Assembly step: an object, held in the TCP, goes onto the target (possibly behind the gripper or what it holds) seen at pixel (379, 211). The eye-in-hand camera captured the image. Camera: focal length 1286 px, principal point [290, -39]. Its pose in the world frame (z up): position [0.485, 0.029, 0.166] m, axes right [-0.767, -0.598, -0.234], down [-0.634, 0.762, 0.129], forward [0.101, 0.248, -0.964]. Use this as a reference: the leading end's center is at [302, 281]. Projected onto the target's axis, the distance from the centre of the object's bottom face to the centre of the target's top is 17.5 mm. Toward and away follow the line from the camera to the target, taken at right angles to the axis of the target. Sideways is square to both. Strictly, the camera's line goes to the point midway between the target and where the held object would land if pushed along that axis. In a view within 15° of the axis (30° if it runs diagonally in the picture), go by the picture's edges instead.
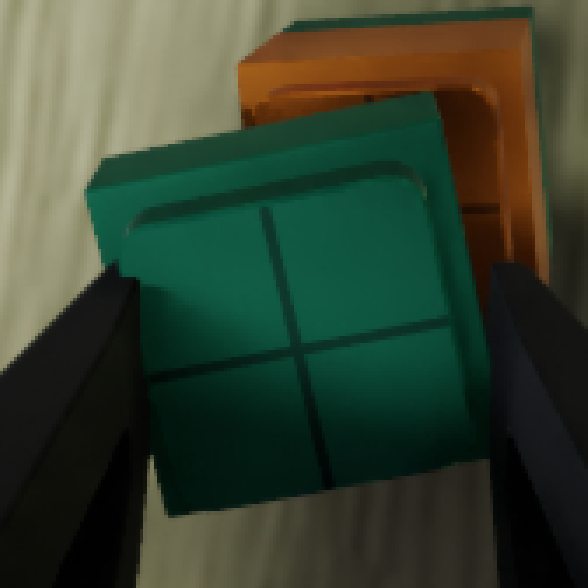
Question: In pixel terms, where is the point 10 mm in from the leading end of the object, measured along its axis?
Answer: [299, 327]
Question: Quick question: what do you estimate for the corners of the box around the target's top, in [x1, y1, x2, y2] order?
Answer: [246, 82, 516, 331]
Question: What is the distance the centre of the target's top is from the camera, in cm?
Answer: 14.1 cm
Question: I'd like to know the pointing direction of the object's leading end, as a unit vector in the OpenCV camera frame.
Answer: [0.03, -0.16, 0.99]
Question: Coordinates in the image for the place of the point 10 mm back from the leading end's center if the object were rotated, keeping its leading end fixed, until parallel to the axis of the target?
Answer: [276, 323]
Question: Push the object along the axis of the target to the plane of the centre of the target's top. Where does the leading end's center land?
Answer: [338, 221]
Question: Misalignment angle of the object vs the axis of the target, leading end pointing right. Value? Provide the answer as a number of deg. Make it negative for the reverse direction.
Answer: -11
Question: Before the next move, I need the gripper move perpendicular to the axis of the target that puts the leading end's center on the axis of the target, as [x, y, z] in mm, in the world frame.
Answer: [-2.6, -4.0, 0.0]
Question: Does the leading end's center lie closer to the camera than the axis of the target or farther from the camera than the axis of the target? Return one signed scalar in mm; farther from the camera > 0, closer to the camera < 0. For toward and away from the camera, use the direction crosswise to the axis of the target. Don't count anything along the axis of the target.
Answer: 3.4
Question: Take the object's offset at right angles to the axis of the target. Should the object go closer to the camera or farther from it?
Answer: Closer
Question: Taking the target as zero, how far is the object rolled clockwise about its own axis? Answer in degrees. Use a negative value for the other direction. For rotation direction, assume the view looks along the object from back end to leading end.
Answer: -6
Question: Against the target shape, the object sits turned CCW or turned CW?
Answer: CCW
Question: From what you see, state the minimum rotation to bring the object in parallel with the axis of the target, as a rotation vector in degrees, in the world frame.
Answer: [-6, 10, 0]
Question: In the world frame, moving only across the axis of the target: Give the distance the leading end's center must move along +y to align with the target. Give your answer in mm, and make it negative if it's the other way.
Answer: -4.0
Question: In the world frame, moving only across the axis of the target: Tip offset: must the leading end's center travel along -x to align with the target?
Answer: yes
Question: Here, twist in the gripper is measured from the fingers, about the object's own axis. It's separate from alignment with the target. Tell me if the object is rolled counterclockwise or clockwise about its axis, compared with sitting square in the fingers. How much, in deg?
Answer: 12 degrees counterclockwise
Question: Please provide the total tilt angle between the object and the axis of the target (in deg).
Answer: 12
